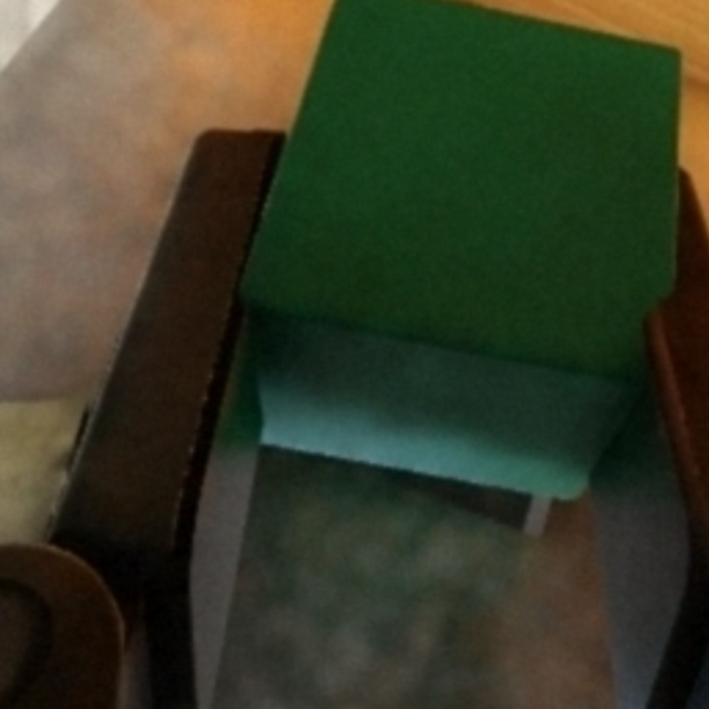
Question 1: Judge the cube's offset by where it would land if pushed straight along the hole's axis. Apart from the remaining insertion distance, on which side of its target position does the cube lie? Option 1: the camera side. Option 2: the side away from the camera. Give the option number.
1

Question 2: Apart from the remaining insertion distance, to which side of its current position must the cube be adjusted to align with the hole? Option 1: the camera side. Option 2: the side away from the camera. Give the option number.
2

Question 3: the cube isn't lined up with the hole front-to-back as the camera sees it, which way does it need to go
back, away from the camera

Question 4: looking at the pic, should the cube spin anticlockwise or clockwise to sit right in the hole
clockwise

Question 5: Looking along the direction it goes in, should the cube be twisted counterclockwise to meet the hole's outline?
No.

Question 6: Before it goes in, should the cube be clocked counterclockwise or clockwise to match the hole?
clockwise

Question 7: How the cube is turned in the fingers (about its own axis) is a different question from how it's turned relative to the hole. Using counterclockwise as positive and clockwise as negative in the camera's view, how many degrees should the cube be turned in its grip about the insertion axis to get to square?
+7°

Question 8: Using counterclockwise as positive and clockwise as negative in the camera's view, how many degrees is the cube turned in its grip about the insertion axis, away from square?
-7°
